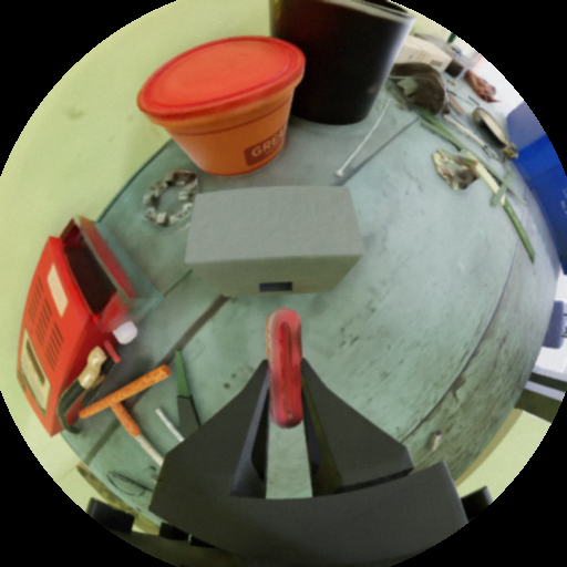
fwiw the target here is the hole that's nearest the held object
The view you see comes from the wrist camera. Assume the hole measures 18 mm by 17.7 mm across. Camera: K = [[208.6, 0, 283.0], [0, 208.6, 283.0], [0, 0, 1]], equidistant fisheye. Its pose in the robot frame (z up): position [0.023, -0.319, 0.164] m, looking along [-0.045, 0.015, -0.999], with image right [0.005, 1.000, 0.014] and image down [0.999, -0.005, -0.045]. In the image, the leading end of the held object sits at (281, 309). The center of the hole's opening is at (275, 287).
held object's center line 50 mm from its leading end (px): (285, 398)
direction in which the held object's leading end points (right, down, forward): [-0.04, -0.98, 0.19]
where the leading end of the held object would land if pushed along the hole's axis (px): (280, 290)
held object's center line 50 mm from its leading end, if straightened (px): (286, 401)
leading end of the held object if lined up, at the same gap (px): (276, 306)

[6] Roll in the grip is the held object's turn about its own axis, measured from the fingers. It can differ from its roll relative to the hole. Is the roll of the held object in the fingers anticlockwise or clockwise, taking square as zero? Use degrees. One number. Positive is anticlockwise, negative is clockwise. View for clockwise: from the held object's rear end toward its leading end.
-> -9

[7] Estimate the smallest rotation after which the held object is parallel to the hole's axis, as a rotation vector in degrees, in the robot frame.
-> [0, -5, 0]

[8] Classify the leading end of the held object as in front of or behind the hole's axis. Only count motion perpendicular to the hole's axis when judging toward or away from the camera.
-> behind

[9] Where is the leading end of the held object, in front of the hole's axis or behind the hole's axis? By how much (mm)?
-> behind, 8 mm

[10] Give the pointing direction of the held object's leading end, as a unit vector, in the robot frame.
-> [-0.99, -0.03, -0.15]

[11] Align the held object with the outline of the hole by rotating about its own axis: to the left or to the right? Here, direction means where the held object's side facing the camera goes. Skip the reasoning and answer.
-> left

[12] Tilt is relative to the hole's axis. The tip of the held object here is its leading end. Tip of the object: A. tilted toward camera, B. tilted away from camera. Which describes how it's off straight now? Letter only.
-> A

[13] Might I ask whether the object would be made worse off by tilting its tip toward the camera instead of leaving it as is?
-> Yes
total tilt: 5°
